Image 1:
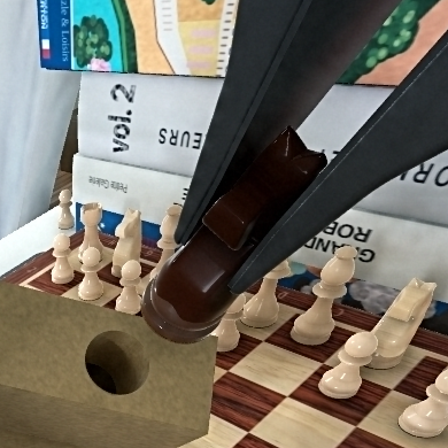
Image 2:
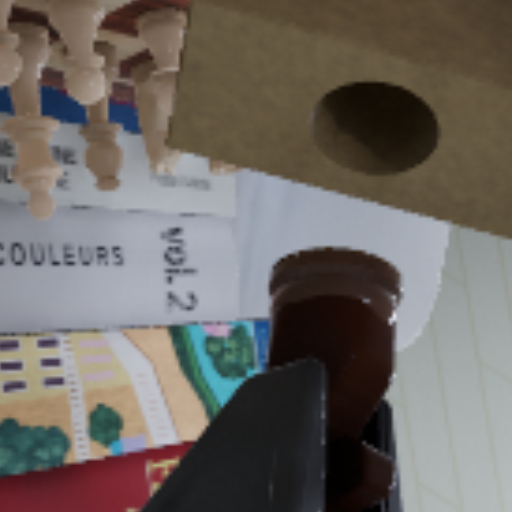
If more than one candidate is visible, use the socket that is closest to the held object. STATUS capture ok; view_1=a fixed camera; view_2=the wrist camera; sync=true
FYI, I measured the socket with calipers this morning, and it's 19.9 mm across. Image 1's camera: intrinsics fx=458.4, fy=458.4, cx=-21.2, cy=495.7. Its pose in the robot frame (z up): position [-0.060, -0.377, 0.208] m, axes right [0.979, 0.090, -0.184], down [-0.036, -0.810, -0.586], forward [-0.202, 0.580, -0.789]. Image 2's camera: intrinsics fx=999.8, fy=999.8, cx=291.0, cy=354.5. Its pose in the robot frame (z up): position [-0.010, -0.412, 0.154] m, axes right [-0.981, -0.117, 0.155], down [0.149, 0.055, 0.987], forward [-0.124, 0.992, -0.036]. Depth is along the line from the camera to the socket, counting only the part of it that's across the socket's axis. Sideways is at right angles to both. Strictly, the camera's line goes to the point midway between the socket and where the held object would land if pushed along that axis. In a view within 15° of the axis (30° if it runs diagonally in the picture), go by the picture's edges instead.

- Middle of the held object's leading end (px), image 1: (178, 310)
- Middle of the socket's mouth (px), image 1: (117, 362)
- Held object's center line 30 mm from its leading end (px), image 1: (262, 193)
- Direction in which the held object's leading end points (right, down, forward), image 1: [-0.05, 0.27, 0.96]
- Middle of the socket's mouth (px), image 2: (373, 130)
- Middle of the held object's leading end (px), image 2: (335, 279)
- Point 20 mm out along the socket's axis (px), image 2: (358, 233)
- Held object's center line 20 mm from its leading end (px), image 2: (327, 415)
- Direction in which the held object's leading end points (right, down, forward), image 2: [0.07, -0.92, 0.40]
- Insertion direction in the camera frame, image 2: [0.15, -0.85, 0.51]
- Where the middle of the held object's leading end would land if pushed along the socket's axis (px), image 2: (359, 129)
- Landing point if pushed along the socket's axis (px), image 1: (124, 362)
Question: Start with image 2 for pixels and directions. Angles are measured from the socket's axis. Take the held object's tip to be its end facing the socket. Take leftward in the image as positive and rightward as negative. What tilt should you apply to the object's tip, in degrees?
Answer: -5°
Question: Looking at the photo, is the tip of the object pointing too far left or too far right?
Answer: It's pointing too far left.
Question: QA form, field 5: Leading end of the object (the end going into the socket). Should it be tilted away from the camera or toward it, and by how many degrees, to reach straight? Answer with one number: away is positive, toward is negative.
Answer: 7°
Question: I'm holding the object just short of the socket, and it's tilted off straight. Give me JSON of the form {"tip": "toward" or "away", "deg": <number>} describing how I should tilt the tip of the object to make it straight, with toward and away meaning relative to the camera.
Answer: {"tip": "away", "deg": 7}
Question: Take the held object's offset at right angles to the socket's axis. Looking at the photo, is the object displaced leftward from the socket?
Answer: Yes
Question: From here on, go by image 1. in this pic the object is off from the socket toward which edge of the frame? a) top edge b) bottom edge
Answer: b
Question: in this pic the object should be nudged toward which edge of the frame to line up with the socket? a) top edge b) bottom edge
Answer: a
